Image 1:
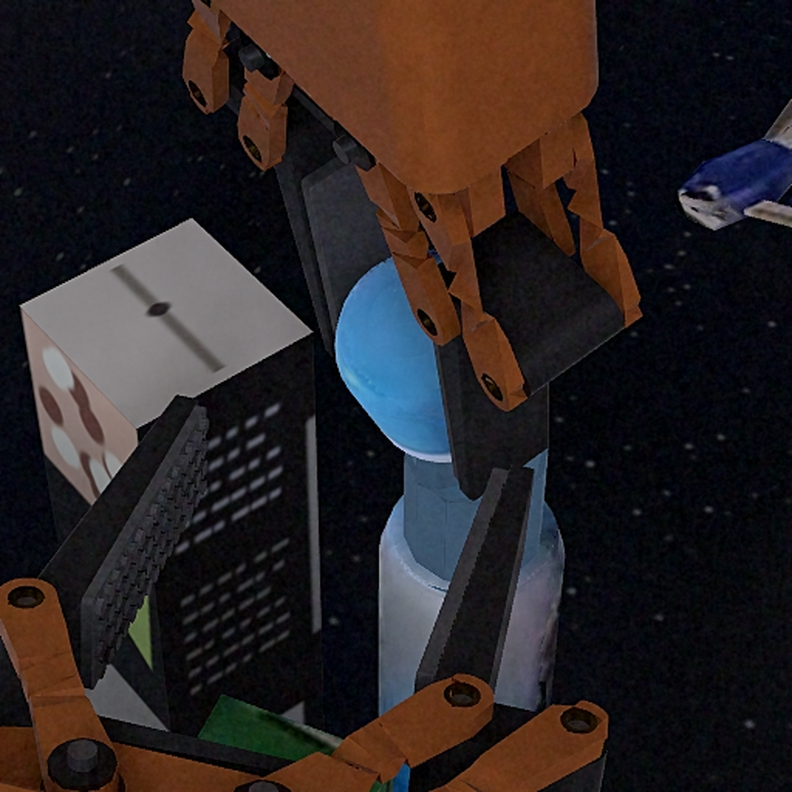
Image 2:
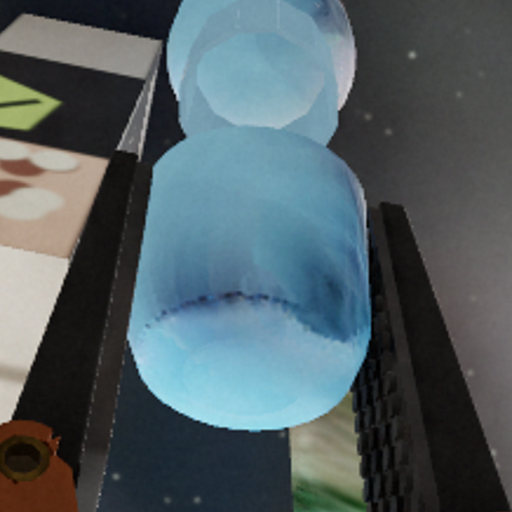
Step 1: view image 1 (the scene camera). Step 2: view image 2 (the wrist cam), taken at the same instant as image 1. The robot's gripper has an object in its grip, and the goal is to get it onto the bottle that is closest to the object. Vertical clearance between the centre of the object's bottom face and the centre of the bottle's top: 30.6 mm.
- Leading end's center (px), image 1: (454, 379)
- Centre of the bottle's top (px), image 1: (476, 450)
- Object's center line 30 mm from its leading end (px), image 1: (413, 322)
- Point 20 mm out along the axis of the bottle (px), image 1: (479, 391)
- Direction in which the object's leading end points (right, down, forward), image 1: [0.30, 0.39, 0.87]
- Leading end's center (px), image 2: (254, 207)
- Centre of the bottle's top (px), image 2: (258, 105)
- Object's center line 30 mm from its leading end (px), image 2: (244, 363)
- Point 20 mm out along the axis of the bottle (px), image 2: (256, 138)
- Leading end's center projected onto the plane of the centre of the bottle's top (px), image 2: (257, 147)
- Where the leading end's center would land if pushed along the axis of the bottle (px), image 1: (451, 471)
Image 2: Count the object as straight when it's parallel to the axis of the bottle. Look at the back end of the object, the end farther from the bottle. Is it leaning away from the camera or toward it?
Away
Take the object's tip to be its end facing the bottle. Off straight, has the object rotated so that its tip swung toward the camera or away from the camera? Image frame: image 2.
Toward the camera
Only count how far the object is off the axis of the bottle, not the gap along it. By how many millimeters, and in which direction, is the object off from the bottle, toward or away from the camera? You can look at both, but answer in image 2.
8.7 mm away from the camera
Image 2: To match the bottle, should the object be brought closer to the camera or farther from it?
Closer
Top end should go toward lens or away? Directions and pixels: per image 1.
away
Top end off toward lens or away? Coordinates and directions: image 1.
toward
